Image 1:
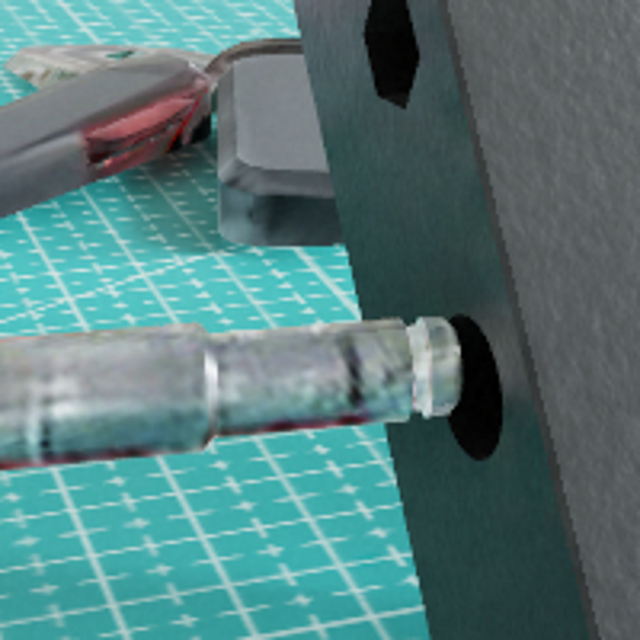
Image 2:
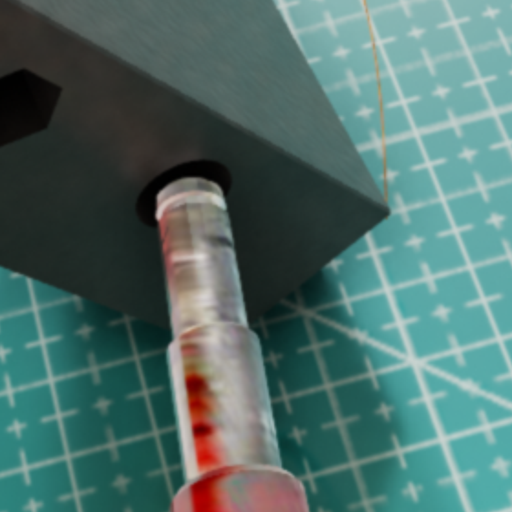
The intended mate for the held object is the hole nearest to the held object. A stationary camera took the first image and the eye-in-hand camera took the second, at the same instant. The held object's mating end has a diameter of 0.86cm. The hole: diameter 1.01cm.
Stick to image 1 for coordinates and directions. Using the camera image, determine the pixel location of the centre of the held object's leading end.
(453, 364)
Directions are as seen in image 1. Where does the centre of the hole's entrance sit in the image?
(469, 387)
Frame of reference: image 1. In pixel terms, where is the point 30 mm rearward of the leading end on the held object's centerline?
(12, 403)
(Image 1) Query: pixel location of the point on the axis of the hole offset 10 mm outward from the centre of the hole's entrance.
(338, 411)
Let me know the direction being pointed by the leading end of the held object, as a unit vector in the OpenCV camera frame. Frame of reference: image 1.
[0.96, -0.02, 0.27]
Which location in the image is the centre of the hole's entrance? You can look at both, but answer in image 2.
(184, 194)
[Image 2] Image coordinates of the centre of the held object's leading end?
(188, 193)
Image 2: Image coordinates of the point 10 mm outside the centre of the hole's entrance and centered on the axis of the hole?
(220, 272)
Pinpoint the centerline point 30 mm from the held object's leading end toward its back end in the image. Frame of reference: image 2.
(232, 470)
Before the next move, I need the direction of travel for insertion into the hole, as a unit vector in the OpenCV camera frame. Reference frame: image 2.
[-0.37, -0.74, 0.56]
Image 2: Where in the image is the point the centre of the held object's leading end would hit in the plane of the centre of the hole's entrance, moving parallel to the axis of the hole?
(183, 182)
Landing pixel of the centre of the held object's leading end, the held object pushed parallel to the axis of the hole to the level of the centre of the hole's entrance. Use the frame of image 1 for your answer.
(471, 361)
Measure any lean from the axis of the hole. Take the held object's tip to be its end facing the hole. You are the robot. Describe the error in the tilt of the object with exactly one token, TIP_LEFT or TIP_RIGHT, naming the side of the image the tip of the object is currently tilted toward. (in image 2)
TIP_RIGHT
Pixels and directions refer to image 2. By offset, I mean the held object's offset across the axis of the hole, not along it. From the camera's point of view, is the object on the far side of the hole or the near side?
The near side
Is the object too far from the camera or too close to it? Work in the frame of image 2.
Too close to the camera, by 1.9 mm.
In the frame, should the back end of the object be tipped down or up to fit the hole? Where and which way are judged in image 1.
down
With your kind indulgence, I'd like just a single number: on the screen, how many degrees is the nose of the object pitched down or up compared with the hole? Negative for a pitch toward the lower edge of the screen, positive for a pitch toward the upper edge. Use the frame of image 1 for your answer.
-5°
